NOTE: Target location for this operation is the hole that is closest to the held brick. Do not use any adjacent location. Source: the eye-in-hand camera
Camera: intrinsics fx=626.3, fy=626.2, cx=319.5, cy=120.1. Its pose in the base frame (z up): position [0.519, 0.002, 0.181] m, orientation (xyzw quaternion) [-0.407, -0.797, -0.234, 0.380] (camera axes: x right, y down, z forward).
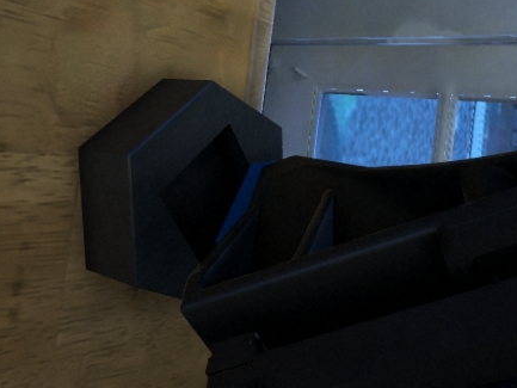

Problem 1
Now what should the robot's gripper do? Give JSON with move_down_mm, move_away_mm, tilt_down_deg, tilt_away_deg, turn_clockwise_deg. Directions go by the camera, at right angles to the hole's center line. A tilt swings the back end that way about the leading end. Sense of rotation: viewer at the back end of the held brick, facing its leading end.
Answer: {"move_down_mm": -8.9, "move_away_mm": -0.3, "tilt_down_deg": 15, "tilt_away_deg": -7, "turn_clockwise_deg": 5}
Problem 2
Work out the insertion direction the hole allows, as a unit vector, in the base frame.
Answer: [0.00, 0.00, -1.00]
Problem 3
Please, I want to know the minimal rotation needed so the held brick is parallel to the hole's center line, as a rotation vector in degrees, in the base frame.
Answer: [2, 16, 0]
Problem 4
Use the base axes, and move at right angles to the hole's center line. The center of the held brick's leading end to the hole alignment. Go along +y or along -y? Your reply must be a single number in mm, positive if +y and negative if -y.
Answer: -3.1
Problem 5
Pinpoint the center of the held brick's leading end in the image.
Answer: (257,234)
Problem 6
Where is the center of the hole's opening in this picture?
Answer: (218,198)
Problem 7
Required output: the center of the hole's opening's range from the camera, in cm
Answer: 21.8 cm
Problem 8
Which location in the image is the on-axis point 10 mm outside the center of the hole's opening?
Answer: (239,202)
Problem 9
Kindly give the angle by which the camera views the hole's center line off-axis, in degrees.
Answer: 44.8°
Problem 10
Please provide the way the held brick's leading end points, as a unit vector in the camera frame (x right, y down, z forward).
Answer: [-0.88, 0.15, 0.44]
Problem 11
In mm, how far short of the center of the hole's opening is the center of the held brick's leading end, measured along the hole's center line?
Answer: 20.8 mm
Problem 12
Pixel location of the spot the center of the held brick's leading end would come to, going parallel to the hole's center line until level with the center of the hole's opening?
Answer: (212,224)
